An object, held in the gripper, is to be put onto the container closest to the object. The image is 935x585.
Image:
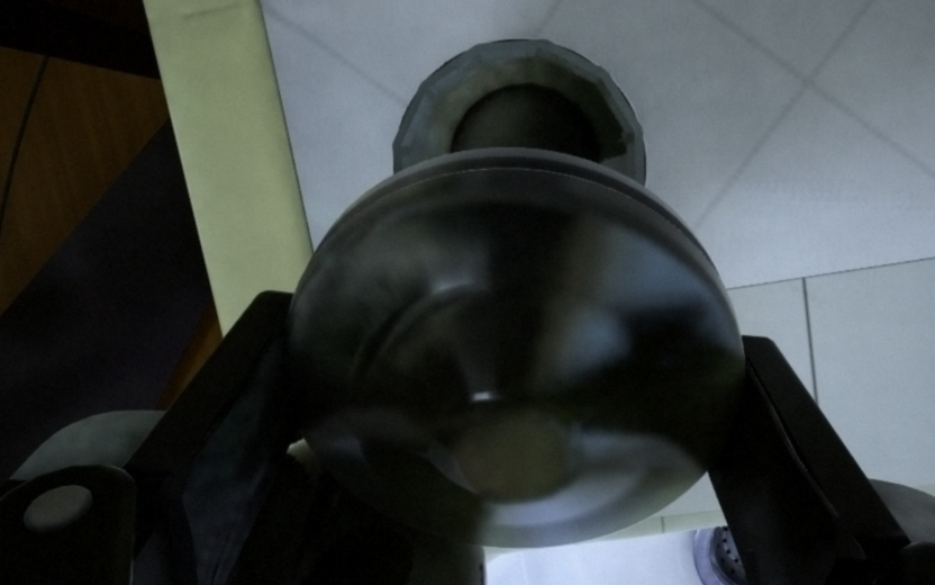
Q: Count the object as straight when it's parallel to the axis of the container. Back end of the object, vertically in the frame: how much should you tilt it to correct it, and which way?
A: 20°, up
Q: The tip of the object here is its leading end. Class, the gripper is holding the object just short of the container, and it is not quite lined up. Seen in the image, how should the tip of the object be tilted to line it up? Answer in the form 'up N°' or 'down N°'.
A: down 20°
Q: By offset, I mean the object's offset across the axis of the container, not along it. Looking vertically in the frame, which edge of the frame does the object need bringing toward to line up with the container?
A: The top edge
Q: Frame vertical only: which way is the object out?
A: Toward the bottom
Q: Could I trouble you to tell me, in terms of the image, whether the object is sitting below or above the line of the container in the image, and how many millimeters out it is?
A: Below, 27.6 mm
